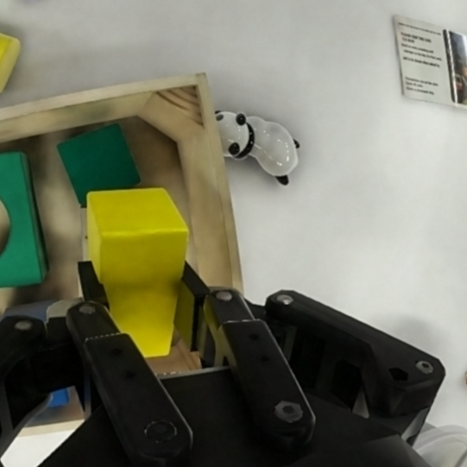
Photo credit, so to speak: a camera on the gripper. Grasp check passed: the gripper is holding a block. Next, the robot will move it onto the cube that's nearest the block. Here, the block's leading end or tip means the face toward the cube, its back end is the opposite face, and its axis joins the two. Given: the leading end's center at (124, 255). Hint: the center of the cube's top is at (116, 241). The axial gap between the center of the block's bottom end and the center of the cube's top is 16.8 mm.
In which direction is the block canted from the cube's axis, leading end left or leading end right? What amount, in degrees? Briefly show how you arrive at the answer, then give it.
Leading end at (124, 255)
20 mm back along its center line: (133, 287)
If it were straight, that would be at (129, 264)
The difference has a component of 5.6 px right
At about 2.76 px/mm, that's 5.6 / 2.76 = 2.0 mm
Its back end leans asin(2.0 / 20) = 6° that way, so its leading end points left
=> 6° left
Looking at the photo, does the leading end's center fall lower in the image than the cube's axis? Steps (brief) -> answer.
Leading end at (124, 255), cube at (116, 241)
Gap along the axis ≈ 16.8 mm
Pushed straight on, it lands at (120, 249)
Its miss has a component of 7.9 px down in the image
Scale that way ≈ 2.28 px/mm
Offset = 7.9 / 2.28 = 3.5 mm
=> yes
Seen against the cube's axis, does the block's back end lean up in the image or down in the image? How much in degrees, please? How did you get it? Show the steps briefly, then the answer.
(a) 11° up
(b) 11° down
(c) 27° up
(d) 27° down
Leading end at (124, 255)
20 mm back along its center line: (133, 287)
If it were straight, that would be at (129, 264)
The difference has a component of 24.9 px down in the image
At about 2.73 px/mm, that's 24.9 / 2.73 = 9.1 mm
Its back end leans asin(9.1 / 20) = 27° that way, so its leading end points up in the image
=> d
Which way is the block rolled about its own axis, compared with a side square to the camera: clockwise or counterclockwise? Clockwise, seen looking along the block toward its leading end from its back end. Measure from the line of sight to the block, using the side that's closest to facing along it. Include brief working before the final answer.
Across its leading end, its midline runs from (87, 257) to (159, 252)
Square to the camera, that would run from (89, 265) to (158, 245)
So it's rolled about 15° clockwise
=> clockwise
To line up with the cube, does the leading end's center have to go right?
no
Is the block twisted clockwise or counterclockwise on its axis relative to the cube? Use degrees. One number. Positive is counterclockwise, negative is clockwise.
0
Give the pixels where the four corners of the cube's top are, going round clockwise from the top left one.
(80, 206), (151, 204), (152, 274), (82, 277)
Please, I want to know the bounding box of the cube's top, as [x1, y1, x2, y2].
[80, 204, 152, 277]
